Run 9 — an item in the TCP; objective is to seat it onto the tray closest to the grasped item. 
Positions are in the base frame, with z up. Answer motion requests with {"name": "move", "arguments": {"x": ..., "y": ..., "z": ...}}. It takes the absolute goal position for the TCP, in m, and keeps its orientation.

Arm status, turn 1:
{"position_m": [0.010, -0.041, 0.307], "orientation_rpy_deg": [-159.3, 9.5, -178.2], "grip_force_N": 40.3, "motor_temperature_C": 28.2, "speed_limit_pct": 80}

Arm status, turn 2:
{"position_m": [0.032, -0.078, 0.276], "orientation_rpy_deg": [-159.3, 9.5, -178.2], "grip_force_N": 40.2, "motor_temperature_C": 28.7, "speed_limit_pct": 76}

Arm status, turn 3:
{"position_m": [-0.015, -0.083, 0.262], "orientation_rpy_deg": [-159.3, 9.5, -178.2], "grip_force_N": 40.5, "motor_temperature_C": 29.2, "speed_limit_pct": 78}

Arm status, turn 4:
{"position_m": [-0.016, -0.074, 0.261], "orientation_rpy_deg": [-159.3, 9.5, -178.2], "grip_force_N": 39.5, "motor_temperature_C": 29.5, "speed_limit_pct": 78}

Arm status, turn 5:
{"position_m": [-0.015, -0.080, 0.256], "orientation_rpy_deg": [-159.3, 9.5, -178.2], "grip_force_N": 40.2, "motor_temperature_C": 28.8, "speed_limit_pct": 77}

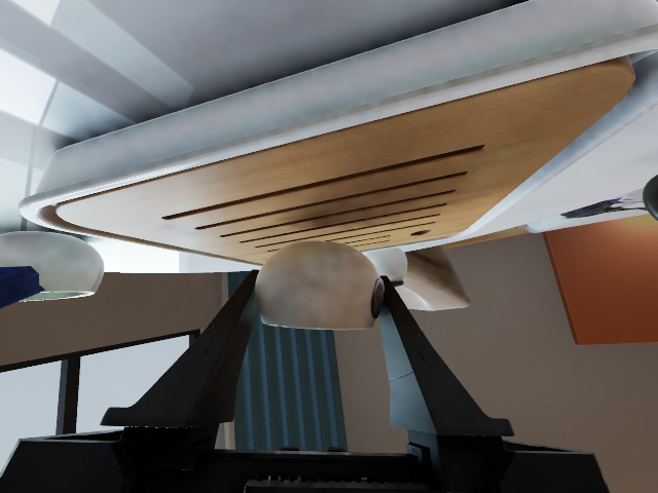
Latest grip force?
40.2 N
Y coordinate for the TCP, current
-0.080 m
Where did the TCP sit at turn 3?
[-0.015, -0.083, 0.262]
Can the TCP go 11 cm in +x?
{"name": "move", "arguments": {"x": 0.095, "y": -0.080, "z": 0.256}}
